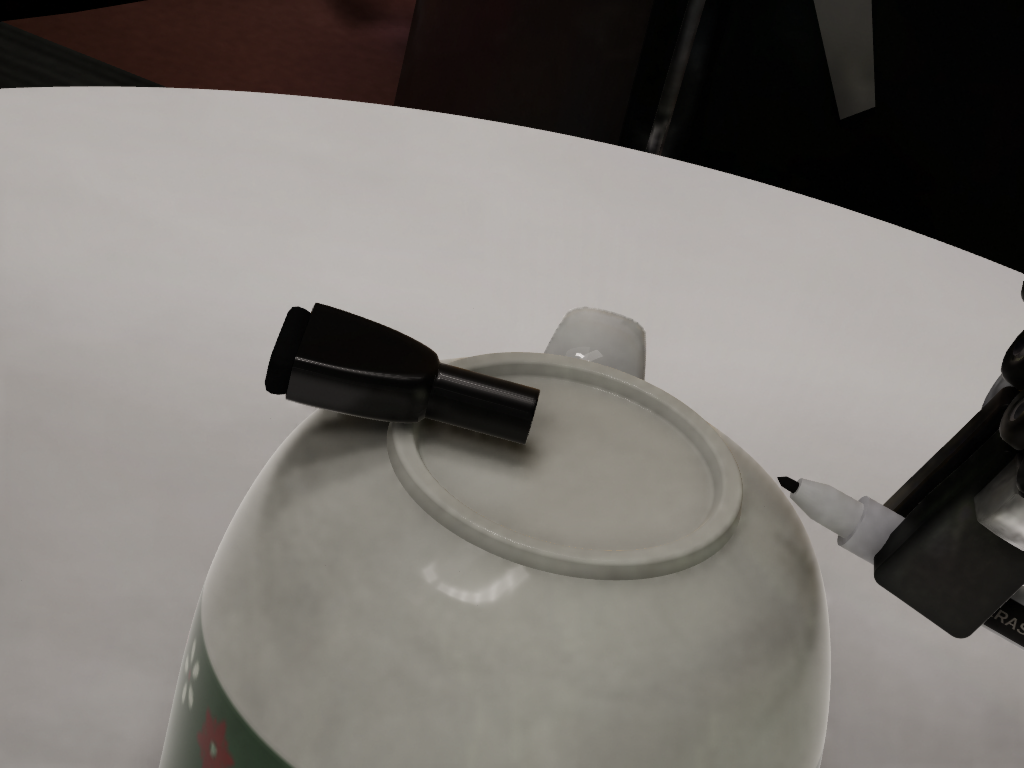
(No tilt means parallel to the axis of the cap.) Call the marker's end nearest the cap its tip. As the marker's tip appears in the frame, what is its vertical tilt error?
Tip tilted up
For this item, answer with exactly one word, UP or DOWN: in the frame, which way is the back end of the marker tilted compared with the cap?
DOWN
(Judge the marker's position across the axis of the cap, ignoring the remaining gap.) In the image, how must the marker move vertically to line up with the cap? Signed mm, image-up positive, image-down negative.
-1 mm
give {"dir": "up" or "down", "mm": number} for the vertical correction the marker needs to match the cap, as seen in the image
{"dir": "down", "mm": 1}
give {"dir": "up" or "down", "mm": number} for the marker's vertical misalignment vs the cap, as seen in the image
{"dir": "up", "mm": 1}
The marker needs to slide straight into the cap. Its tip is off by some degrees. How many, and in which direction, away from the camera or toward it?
13 degrees, toward the camera.
